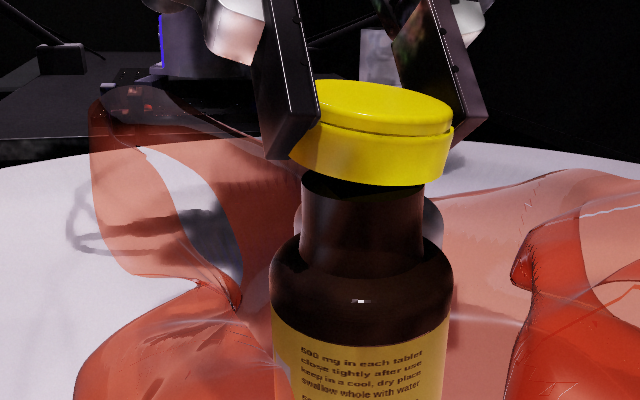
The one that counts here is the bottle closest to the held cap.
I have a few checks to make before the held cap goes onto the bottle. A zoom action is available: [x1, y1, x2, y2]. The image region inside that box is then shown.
[240, 10, 450, 220]
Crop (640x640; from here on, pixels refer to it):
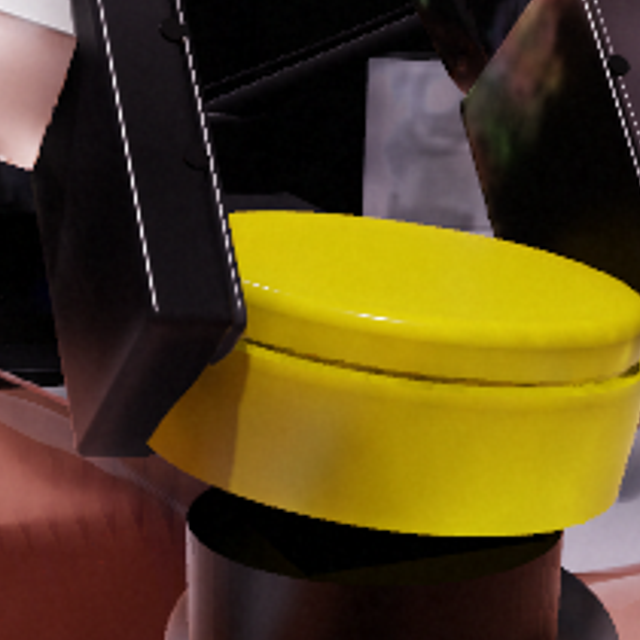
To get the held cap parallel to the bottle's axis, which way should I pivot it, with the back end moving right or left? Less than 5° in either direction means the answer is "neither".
left
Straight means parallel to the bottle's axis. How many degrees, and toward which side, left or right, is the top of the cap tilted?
7 degrees, right
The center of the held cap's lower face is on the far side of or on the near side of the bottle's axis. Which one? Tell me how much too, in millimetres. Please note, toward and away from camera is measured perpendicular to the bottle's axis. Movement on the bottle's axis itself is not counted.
far side, 0.2 mm
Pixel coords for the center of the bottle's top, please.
[374, 515]
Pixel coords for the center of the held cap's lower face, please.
[376, 444]
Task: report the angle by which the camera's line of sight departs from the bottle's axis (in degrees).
70°
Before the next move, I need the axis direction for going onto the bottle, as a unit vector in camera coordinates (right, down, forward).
[0.00, 0.93, 0.38]
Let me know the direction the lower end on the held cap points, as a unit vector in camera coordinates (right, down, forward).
[-0.13, 0.91, 0.39]
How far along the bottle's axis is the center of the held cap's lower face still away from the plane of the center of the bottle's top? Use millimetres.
6.1 mm
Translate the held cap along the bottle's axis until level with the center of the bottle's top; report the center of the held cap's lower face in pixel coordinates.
[374, 514]
